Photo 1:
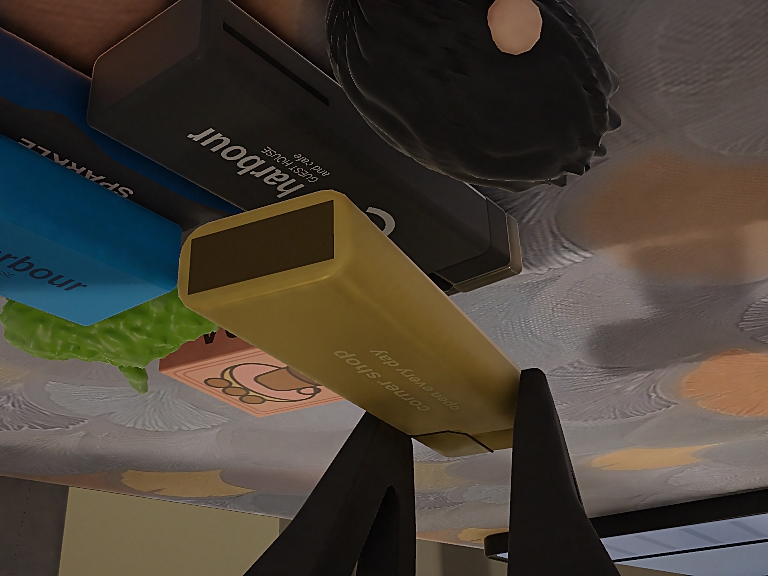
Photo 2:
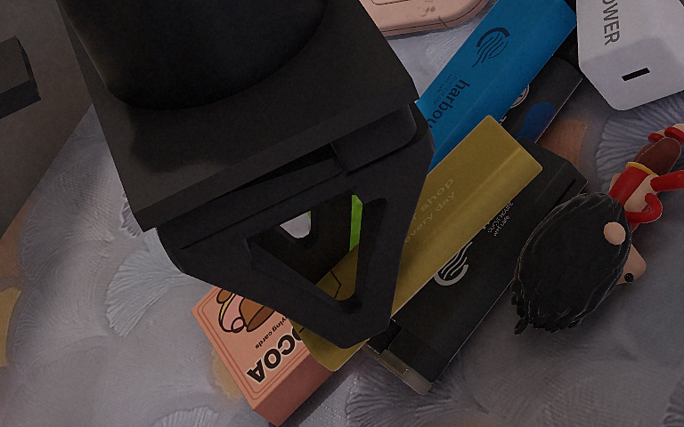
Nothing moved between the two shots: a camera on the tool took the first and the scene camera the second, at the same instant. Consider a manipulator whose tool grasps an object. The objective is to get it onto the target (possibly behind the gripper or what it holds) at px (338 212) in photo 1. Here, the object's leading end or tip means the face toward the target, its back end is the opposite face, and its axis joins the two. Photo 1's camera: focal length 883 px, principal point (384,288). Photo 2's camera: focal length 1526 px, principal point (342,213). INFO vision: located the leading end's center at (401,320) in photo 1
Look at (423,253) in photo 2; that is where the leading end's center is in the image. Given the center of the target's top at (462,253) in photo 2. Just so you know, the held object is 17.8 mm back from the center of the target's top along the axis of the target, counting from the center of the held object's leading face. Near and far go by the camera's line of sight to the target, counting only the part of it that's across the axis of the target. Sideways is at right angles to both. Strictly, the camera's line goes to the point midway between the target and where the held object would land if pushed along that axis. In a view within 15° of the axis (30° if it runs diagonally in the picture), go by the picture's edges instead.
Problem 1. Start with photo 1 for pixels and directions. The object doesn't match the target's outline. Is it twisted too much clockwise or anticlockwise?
clockwise
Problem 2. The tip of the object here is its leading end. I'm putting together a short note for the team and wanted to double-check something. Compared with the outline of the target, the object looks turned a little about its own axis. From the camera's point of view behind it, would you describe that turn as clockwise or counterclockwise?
Clockwise
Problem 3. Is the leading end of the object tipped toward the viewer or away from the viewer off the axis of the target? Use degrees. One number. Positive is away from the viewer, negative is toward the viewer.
-1
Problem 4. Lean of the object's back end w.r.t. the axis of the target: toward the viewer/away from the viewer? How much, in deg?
Away, 1°
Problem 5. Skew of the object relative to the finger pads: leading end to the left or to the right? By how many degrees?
Left, 1°
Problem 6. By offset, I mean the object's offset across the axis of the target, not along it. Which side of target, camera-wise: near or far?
Far.
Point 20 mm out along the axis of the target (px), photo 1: (340,327)
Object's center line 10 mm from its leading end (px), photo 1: (404,382)
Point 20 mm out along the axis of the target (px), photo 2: (425,219)
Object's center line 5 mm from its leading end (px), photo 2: (413,244)
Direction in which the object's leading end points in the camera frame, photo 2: [0.59, 0.49, 0.65]
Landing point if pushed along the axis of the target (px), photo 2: (456,282)
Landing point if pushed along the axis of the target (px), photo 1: (396,220)
